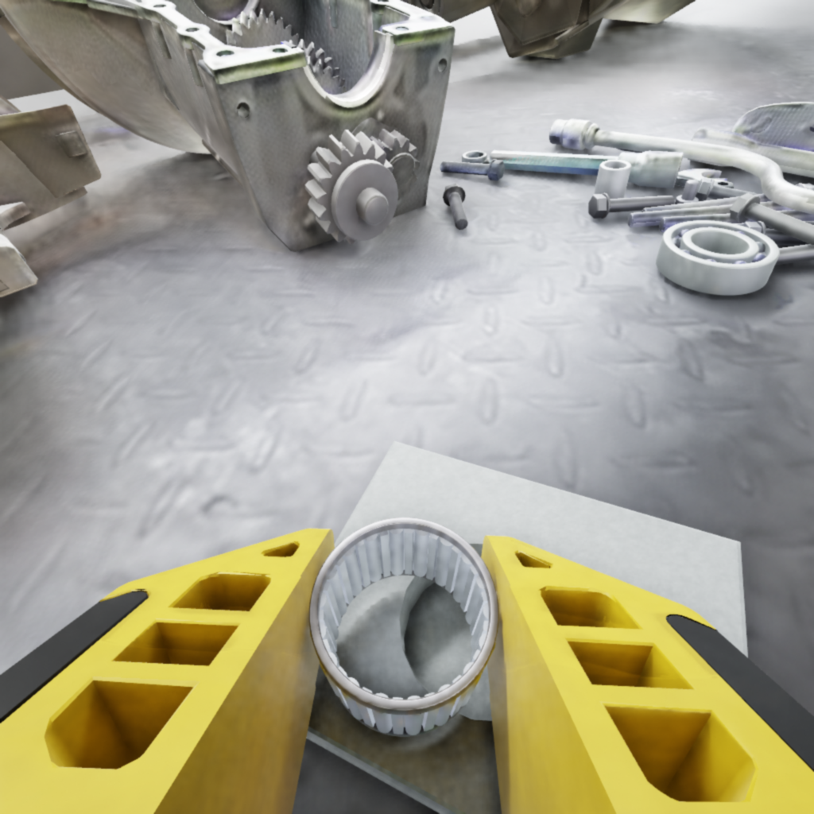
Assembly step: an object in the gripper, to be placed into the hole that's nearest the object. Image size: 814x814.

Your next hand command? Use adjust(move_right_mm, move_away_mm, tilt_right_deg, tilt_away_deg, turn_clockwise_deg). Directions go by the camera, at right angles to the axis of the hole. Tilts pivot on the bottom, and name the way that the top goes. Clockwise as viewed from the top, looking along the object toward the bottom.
adjust(16.7, 5.5, -4, 0, 0)
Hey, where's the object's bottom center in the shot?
[404, 643]
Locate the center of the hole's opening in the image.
[483, 620]
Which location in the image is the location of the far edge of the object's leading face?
[406, 568]
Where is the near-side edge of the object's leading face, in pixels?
[401, 737]
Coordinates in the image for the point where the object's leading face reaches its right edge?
[481, 645]
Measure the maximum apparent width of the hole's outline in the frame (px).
182 px
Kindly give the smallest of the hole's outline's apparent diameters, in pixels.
165 px
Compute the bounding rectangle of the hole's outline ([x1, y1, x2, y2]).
[400, 543, 570, 721]
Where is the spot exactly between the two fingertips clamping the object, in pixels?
[407, 552]
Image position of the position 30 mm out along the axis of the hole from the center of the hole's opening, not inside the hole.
[492, 555]
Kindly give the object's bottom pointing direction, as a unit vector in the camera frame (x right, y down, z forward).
[0.00, 0.70, 0.72]
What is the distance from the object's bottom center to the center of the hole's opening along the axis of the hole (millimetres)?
2.9 mm
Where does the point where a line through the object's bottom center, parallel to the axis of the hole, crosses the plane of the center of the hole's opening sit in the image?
[405, 647]
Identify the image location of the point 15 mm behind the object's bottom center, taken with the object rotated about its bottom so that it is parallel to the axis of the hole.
[398, 615]
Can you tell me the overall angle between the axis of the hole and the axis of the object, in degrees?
4 degrees
